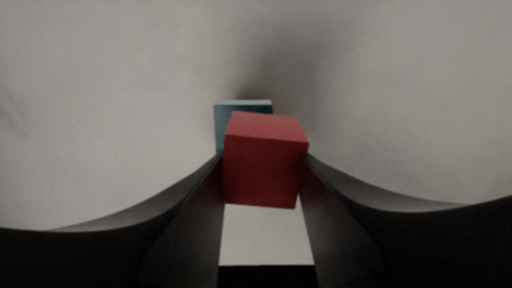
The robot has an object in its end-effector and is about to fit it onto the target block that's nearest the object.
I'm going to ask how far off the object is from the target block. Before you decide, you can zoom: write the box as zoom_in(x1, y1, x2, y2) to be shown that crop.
zoom_in(190, 80, 340, 230)
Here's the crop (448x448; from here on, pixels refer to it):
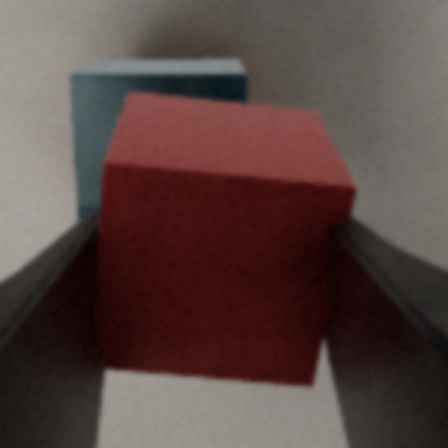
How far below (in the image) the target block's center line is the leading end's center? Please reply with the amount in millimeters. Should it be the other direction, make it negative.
+3.9
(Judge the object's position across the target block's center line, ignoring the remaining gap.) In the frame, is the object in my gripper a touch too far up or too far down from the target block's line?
down
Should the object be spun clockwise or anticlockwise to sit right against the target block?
anticlockwise
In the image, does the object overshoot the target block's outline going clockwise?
Yes.
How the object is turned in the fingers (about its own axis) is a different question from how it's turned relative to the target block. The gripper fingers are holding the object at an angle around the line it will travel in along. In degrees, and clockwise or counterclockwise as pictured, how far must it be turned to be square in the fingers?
10 degrees, counterclockwise
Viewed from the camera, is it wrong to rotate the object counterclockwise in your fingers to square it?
No
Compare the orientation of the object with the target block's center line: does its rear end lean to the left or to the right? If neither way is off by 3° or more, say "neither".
neither
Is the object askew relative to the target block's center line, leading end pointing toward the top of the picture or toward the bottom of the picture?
up
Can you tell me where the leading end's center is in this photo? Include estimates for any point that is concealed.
(212, 187)
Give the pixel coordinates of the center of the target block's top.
(160, 160)
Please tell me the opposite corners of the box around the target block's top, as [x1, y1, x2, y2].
[68, 72, 248, 242]
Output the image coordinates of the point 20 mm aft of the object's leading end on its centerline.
(213, 229)
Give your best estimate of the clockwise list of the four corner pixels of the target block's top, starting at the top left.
(68, 73), (248, 72), (245, 241), (78, 242)
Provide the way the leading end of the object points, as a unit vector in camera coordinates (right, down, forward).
[0.00, -0.41, 0.91]
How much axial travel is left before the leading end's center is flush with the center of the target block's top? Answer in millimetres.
Unclear when looking along the axis: about 0 to 14 mm. A look from the side would settle it.
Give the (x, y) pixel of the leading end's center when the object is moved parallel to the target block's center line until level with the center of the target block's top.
(211, 177)
